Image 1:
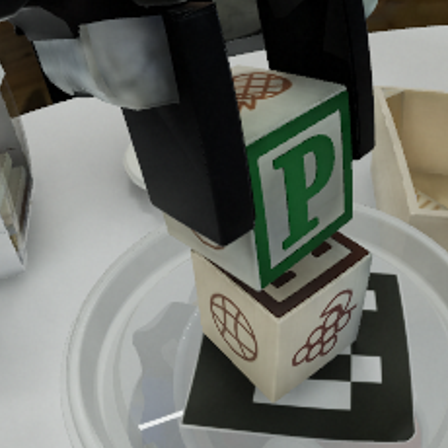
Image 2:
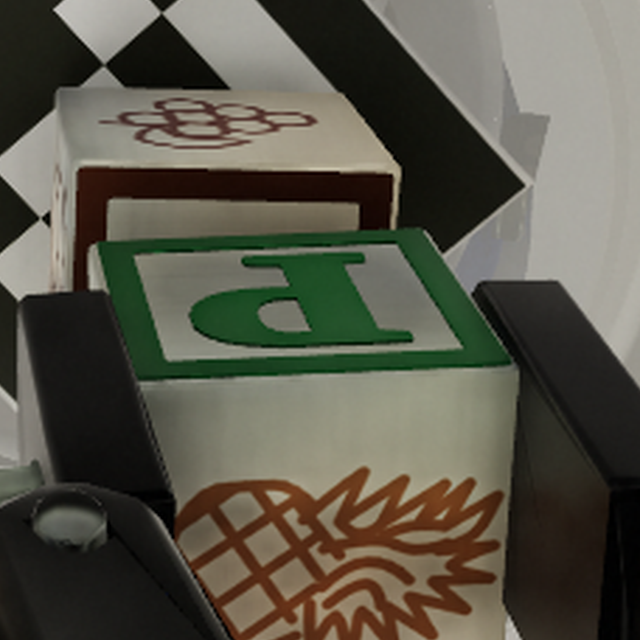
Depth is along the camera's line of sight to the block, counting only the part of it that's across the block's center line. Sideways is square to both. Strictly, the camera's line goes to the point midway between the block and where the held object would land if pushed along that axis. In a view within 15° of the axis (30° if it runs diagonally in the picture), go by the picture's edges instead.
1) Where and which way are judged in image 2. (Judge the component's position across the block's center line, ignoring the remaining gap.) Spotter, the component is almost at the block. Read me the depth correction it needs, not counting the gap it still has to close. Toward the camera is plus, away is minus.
+5 mm

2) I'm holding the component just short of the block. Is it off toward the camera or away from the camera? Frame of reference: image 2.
It's off away from the camera.

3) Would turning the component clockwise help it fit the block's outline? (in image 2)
Yes.

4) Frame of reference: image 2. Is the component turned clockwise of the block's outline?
No.

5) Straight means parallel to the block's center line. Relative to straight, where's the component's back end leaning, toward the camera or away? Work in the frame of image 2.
It's leaning away from the camera.

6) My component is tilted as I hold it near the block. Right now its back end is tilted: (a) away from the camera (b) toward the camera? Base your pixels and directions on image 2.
a
